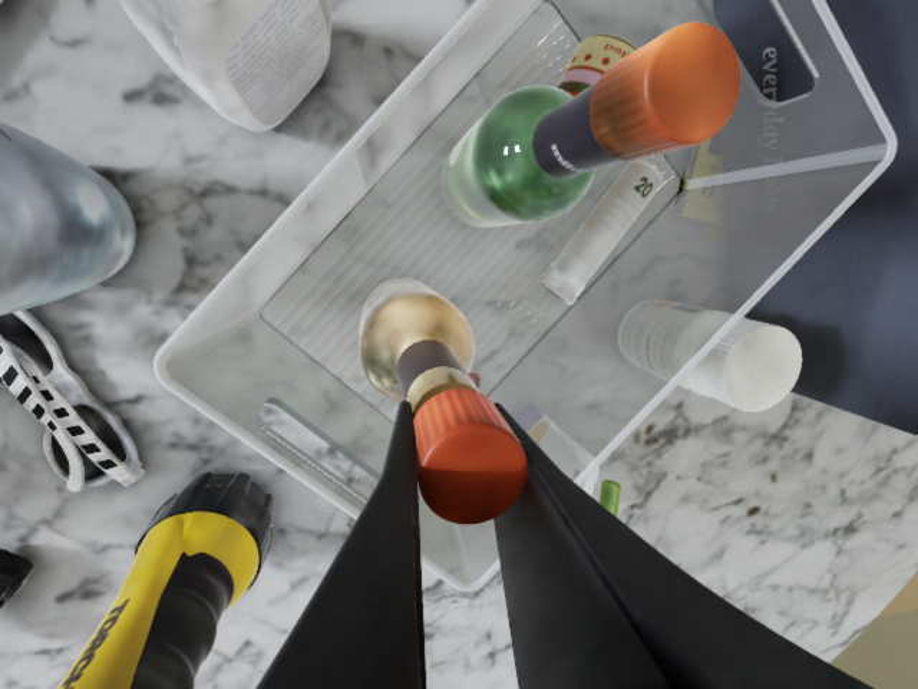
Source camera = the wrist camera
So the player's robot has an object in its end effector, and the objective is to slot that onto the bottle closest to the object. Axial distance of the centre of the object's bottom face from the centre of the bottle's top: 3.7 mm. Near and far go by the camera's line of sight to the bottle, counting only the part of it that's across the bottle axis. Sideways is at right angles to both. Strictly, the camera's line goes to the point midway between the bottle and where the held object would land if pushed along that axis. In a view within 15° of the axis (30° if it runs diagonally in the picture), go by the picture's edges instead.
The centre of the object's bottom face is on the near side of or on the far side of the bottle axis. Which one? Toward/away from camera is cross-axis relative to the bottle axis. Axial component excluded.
Far side

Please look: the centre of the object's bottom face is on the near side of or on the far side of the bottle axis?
Far side
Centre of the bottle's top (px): [451, 420]
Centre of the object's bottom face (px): [456, 432]
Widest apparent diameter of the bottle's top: 79 px
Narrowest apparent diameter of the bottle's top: 72 px
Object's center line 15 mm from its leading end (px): [468, 461]
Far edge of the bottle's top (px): [465, 452]
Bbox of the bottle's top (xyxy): [412, 382, 489, 456]
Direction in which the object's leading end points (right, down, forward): [-0.18, -0.22, 0.96]
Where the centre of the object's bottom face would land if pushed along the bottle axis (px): [454, 427]
